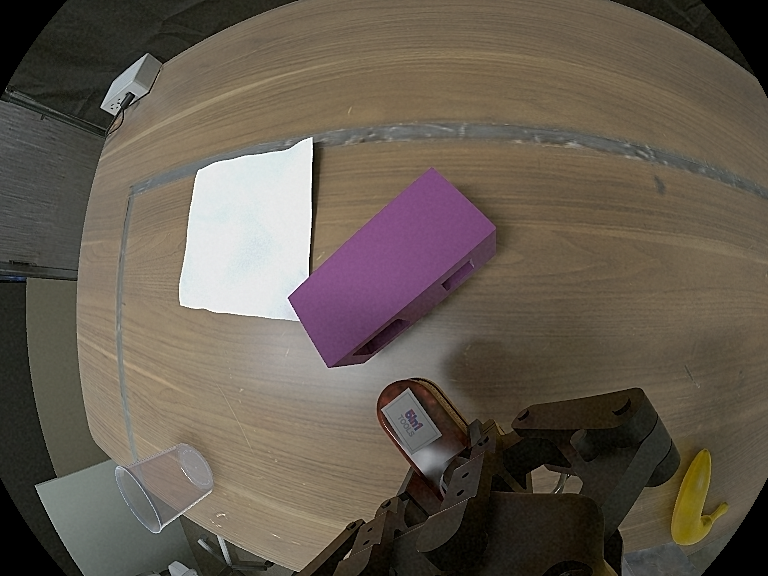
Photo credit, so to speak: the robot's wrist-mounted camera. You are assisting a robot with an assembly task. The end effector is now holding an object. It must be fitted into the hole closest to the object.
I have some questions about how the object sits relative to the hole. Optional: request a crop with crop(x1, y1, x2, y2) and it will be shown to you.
crop(300, 260, 560, 520)
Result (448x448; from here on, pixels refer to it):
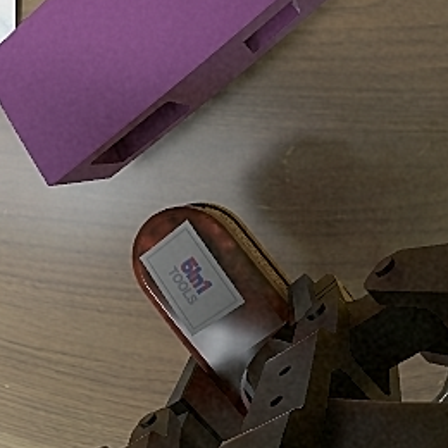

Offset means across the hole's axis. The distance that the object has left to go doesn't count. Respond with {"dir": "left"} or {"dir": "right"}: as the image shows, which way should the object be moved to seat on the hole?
{"dir": "right"}

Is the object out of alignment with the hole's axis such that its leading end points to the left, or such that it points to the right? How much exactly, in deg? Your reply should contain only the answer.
3.0° left

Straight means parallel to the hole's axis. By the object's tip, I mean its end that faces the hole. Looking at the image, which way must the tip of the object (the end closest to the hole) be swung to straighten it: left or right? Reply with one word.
right

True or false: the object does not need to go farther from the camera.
False

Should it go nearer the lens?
No

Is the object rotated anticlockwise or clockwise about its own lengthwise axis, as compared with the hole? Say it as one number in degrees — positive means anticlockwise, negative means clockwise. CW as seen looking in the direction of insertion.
-1.7

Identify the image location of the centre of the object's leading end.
(162, 214)

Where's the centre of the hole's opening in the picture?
(143, 134)

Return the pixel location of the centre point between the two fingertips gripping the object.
(267, 345)

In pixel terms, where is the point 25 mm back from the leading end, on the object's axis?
(212, 276)

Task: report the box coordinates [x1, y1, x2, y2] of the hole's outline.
[86, 100, 193, 165]

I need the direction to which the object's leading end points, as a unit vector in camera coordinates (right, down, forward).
[-0.60, -0.69, 0.41]

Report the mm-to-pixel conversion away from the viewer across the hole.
0.7

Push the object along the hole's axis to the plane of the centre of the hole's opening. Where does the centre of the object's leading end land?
(114, 145)
